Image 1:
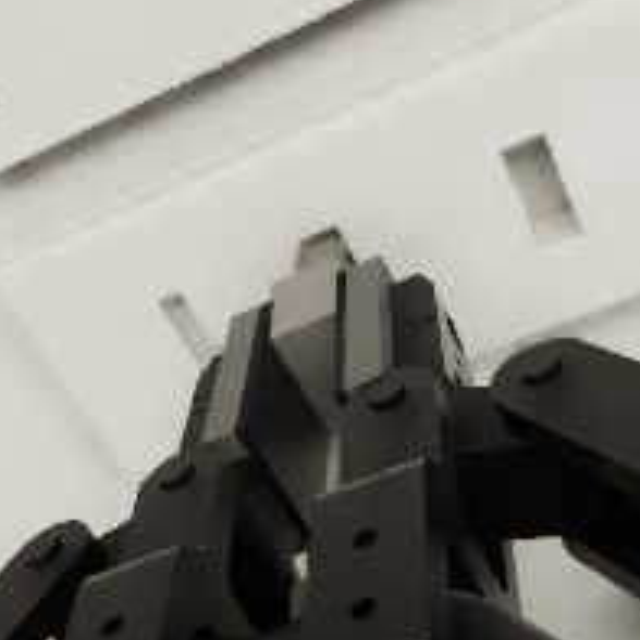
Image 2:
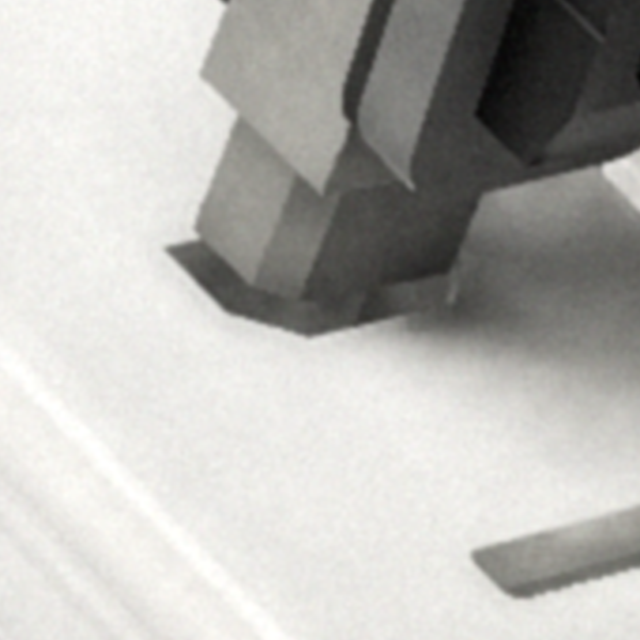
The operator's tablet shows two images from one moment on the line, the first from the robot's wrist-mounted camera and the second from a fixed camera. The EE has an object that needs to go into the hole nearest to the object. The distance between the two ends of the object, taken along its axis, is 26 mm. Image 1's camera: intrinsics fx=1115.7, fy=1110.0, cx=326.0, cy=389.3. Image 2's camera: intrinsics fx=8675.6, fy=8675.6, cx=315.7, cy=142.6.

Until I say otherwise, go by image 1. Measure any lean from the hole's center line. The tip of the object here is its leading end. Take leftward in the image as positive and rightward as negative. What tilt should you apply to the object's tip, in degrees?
-2°
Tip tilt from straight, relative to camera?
4° toward the camera.
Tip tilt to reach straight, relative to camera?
4° away from the camera.
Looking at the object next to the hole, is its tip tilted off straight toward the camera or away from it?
Its tip is tilted off toward the camera.
